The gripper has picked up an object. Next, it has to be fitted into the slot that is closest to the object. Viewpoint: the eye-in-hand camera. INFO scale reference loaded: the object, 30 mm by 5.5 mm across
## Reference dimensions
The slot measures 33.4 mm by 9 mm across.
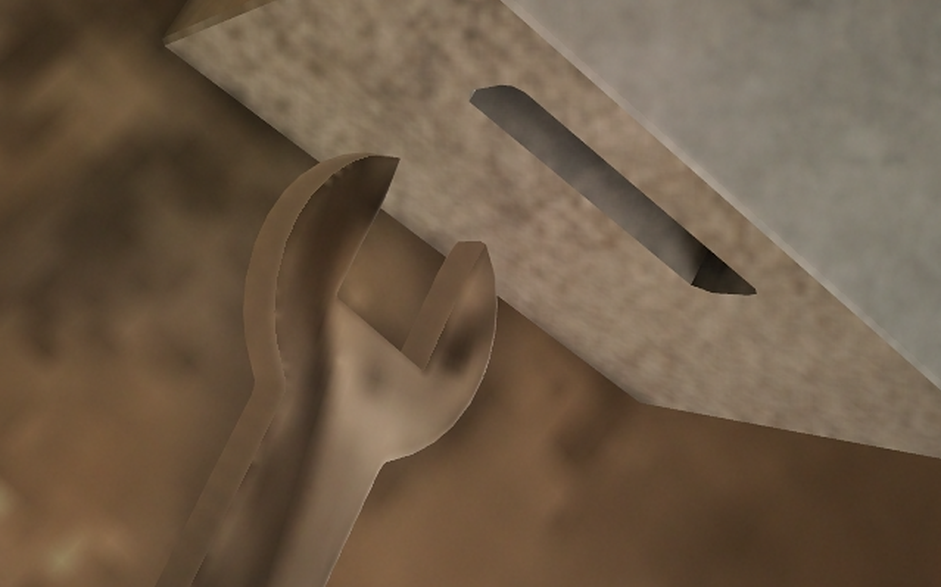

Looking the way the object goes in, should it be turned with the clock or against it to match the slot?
Against it

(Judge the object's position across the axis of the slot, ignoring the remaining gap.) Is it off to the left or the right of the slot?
left

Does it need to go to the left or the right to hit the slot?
right

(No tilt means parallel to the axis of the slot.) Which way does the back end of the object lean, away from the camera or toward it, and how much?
Toward the camera, 9 degrees.

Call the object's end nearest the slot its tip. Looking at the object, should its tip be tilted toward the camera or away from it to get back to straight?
toward

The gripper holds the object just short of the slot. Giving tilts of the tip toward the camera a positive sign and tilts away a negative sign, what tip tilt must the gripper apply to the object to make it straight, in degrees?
+9°

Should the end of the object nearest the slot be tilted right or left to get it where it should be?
right

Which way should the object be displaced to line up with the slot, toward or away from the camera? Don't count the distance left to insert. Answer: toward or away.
toward

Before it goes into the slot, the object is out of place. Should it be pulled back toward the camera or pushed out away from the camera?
Pulled back
